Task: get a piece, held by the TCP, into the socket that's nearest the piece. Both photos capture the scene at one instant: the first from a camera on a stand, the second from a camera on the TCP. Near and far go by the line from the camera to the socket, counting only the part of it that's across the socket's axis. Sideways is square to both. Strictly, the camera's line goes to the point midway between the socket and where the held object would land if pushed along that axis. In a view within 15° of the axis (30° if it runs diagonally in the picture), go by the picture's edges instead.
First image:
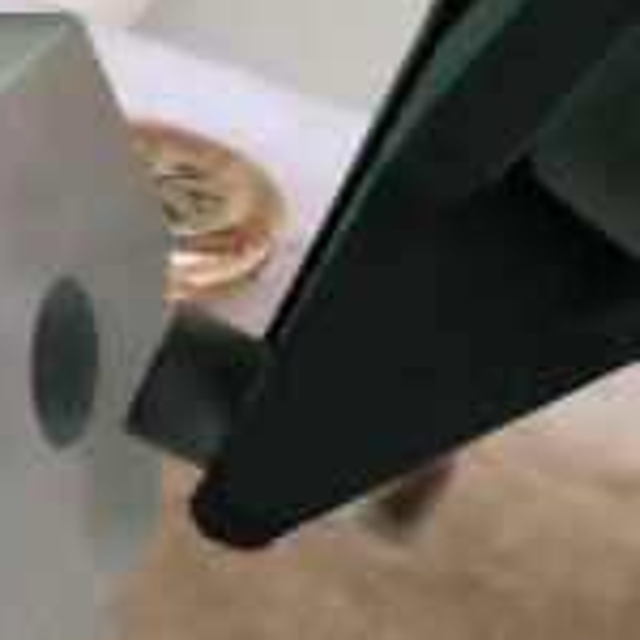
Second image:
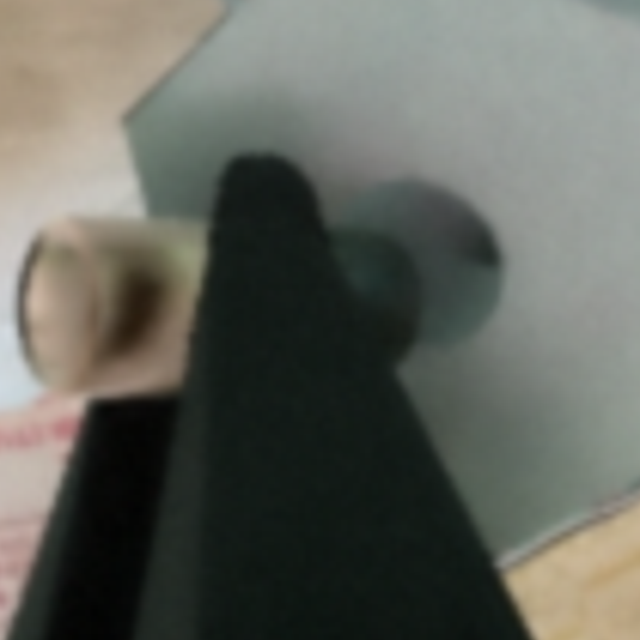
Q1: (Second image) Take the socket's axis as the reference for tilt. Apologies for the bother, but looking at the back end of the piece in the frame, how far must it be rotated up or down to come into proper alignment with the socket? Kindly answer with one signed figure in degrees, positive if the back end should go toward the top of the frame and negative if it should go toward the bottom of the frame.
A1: -31°
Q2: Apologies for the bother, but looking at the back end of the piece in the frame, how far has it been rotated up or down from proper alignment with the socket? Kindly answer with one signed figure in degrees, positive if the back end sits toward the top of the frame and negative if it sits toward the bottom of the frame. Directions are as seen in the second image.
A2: +31°
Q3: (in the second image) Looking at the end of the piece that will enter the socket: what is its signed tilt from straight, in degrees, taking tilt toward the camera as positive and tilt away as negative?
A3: 4°
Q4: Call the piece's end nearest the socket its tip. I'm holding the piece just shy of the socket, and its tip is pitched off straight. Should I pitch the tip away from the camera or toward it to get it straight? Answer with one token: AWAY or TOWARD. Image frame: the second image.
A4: AWAY
